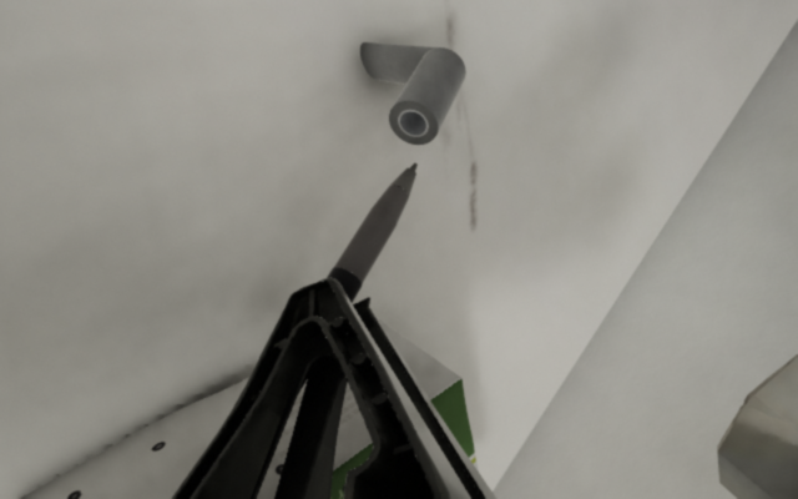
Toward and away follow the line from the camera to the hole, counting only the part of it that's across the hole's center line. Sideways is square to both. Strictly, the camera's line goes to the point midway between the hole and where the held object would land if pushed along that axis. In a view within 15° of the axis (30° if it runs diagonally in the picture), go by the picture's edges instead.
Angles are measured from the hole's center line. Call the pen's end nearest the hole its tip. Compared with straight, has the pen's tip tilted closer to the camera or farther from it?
Closer to the camera.

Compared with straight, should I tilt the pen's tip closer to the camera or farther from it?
Farther from the camera.

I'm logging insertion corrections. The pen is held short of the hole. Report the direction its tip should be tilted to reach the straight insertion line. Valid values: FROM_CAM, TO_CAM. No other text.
FROM_CAM

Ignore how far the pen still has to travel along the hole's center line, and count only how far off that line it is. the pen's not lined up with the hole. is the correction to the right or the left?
to the left

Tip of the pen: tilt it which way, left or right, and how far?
3° to the left

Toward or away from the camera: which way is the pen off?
Away from the camera
